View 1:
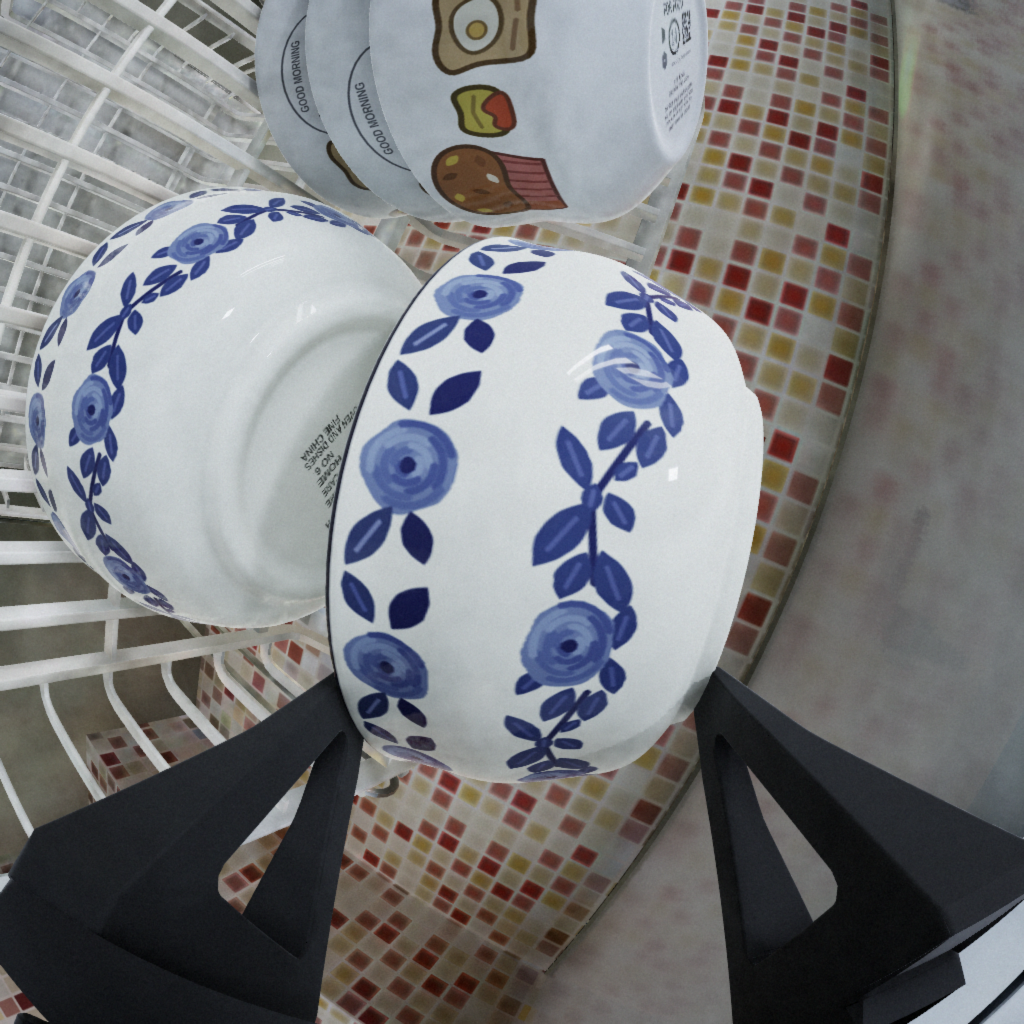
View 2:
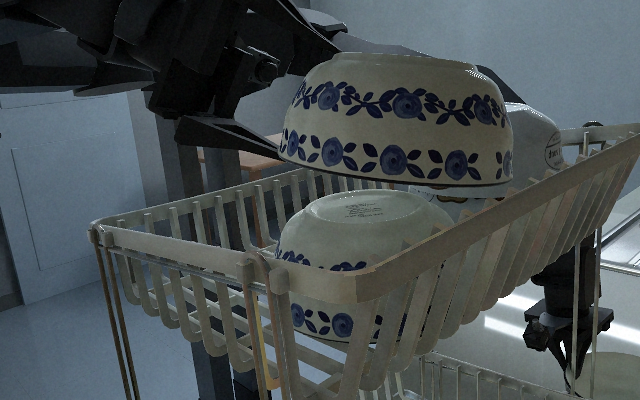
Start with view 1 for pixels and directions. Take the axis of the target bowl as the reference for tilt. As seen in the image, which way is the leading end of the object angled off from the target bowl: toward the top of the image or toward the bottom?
bottom

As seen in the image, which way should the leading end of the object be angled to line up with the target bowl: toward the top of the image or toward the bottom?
top

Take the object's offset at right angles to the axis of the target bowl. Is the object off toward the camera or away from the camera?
away from the camera

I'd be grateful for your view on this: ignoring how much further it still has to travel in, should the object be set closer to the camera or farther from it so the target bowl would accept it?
closer

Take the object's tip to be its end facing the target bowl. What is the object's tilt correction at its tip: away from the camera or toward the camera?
The tip needs 3° away from the camera.

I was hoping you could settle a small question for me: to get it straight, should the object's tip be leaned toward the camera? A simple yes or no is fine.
No
